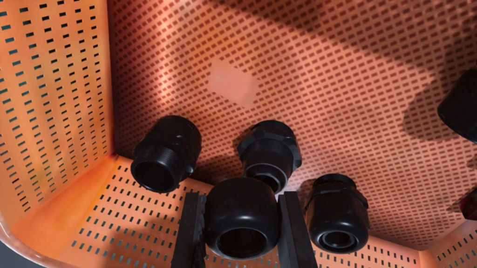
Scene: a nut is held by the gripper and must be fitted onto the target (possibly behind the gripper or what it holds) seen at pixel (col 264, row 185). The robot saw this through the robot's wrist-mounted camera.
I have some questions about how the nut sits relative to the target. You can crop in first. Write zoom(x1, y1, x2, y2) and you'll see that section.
zoom(180, 130, 300, 250)
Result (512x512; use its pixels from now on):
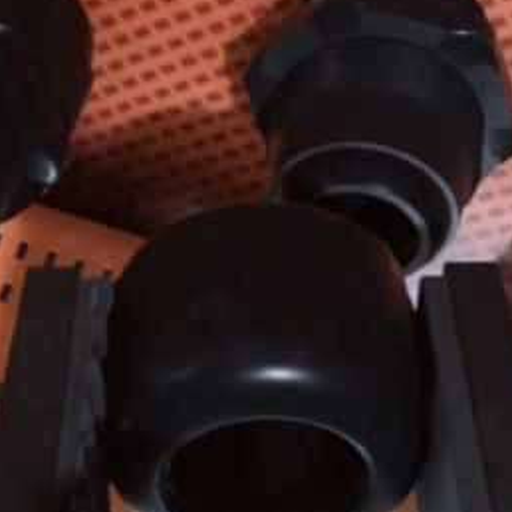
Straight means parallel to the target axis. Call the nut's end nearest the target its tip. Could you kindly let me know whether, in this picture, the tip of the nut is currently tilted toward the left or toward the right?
The tip is tilted toward the left.
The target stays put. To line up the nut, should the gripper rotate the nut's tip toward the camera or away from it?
Rotate the tip 4° toward the camera.
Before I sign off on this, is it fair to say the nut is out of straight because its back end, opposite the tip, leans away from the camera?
No
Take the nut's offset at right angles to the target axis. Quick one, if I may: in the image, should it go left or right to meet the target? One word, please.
right
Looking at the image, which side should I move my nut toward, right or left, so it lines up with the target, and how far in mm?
Right, 11.1 mm
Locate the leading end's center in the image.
(260, 304)
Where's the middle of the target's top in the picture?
(358, 235)
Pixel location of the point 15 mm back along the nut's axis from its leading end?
(264, 400)
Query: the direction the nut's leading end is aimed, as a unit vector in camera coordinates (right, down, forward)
[-0.02, -0.58, 0.81]
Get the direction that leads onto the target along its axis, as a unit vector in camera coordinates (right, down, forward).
[0.19, -0.61, 0.77]
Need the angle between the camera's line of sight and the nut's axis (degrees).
49
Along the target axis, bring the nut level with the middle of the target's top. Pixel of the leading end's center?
(281, 216)
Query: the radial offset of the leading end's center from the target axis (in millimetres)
11.1
